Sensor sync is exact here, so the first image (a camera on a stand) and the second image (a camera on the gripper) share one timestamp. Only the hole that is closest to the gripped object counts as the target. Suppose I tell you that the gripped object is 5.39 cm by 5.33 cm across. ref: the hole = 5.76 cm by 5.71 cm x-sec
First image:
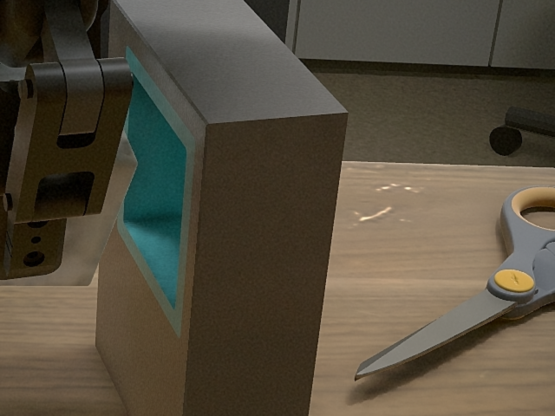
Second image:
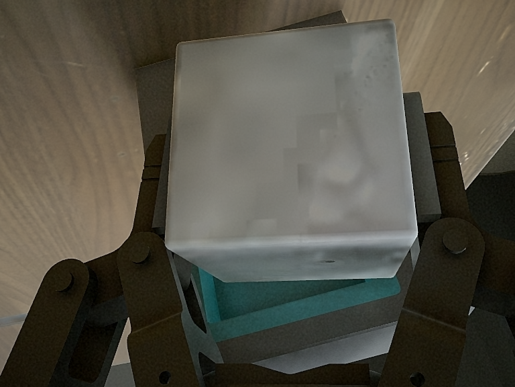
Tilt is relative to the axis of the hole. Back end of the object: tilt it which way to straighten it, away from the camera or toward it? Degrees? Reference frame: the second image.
Away from the camera, 10°
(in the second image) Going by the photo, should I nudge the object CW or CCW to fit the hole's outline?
Nudge it 14° CCW.
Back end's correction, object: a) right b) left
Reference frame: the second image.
a
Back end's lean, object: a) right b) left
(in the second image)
b
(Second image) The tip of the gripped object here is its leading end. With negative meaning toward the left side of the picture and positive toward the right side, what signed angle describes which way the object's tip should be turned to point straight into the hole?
-3°
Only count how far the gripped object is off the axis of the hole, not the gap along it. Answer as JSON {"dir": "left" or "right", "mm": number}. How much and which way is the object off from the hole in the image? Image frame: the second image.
{"dir": "right", "mm": 12.9}
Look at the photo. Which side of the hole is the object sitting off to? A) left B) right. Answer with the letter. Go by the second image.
B
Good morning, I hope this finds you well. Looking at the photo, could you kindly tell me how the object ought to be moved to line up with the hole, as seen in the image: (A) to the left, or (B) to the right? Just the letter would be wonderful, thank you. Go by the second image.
A
